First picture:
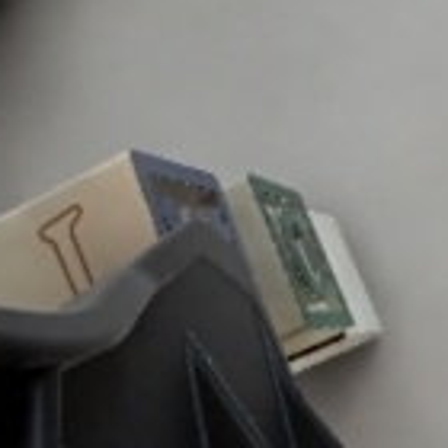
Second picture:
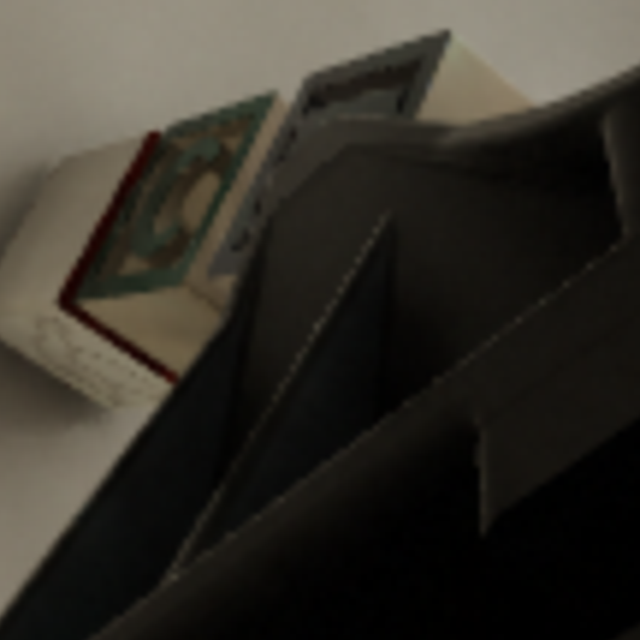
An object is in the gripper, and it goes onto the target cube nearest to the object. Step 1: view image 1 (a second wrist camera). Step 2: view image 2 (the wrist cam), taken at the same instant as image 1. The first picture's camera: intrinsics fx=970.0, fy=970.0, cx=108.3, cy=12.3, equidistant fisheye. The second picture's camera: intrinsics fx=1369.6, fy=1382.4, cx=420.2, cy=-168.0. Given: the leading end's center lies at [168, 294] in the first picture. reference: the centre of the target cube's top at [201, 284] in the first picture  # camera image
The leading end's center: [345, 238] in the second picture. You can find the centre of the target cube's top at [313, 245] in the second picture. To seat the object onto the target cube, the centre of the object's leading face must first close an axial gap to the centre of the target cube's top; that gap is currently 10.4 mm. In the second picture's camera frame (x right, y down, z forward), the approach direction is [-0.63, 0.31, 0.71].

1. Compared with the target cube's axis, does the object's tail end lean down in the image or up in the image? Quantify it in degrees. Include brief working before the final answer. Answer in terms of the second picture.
Leading end at [345, 238]
10 mm back along its center line: [391, 228]
If it were straight, that would be at [393, 230]
The difference has a component of 2.1 px up in the image
At about 8.5 px/mm, that's 2.1 / 8.5 = 0.2 mm
Its tail end leans asin(0.2 / 10) = 1° that way, so its leading end points down in the image
Final answer: 1 degree up

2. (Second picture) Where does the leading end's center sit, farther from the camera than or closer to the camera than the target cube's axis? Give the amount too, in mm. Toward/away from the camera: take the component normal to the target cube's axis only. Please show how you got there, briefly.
The second picture: leading end at [345, 238], target cube at [313, 245]
The first picture: leading end at [168, 294], target cube at [201, 284]
Let g be the gap along the axis, d the offset away from the second picture's camera, and s the offset downward in the second picture
s ≈ -0.2 mm
In the second picture it looks 4.1 mm out along the axis: 0.58 g + 0.81 d = 4.1
In the first picture it looks 5.3 mm out along the axis: 0.4 g - 0.37 d - 0.84 s = 5.3
Solving: g = 10.5 mm, d = -2.5 mm
Final answer: 2.5 mm closer
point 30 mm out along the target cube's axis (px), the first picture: [119, 277]
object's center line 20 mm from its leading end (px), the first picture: [105, 291]
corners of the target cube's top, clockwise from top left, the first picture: [103, 241], [247, 170], [311, 328], [156, 393]
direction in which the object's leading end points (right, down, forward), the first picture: [0.52, 0.26, 0.81]
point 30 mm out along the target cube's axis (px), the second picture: [458, 221]
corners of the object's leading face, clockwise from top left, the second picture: [305, 74], [467, 204], [387, 411], [202, 278]
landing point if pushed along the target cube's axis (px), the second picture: [299, 246]
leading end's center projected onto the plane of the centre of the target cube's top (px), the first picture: [194, 295]

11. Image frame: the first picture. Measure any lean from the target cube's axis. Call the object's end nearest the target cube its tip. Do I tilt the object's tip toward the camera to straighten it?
No.

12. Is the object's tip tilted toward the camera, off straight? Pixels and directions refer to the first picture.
Yes.

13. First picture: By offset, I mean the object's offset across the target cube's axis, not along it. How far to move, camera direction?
1.2 mm toward the camera.

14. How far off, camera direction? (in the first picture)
1.2 mm too far from the camera.
